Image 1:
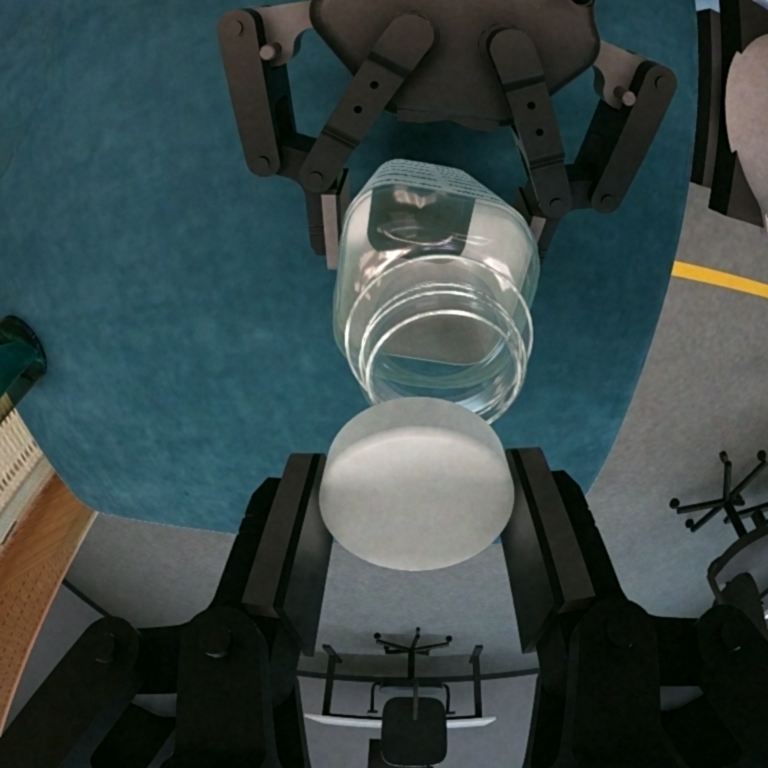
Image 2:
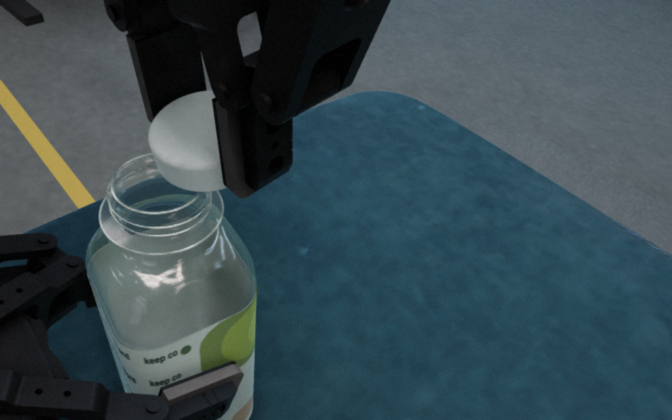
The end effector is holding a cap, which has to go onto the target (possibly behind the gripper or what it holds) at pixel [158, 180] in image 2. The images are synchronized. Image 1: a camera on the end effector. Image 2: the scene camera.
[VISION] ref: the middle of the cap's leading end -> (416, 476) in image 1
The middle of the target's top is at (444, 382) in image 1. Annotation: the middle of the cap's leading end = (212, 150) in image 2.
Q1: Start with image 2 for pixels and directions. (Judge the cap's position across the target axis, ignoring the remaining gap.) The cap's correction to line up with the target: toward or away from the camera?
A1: Toward
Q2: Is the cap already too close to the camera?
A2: No
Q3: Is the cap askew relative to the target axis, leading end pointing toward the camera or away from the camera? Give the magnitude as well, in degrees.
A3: 5° away
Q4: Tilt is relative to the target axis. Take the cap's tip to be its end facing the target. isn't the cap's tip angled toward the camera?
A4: no
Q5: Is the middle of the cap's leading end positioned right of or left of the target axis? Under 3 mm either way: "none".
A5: Right
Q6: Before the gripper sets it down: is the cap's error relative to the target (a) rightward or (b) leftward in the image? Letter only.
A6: a
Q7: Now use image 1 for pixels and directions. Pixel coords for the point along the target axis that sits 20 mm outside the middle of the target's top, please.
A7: (452, 454)
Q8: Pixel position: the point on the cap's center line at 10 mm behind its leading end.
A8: (416, 507)
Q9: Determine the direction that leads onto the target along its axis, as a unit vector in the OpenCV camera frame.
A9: [0.05, -0.59, 0.80]
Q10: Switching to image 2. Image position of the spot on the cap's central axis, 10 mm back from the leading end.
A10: (206, 129)
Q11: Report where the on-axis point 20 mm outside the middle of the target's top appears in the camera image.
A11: (152, 135)
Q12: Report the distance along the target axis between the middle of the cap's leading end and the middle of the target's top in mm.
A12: 8.7 mm
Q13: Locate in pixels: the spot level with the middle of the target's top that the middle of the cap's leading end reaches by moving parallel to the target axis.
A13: (213, 168)
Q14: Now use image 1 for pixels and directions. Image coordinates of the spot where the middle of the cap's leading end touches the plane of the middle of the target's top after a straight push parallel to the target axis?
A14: (415, 447)
